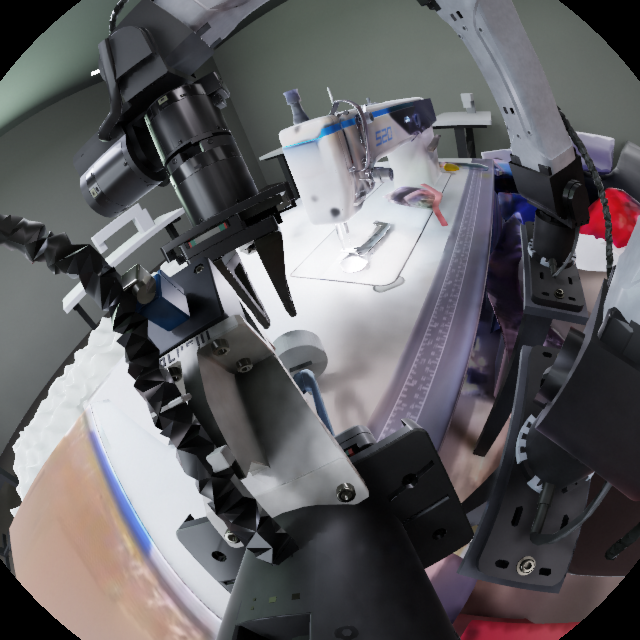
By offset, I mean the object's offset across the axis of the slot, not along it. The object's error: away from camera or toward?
Away from the camera.
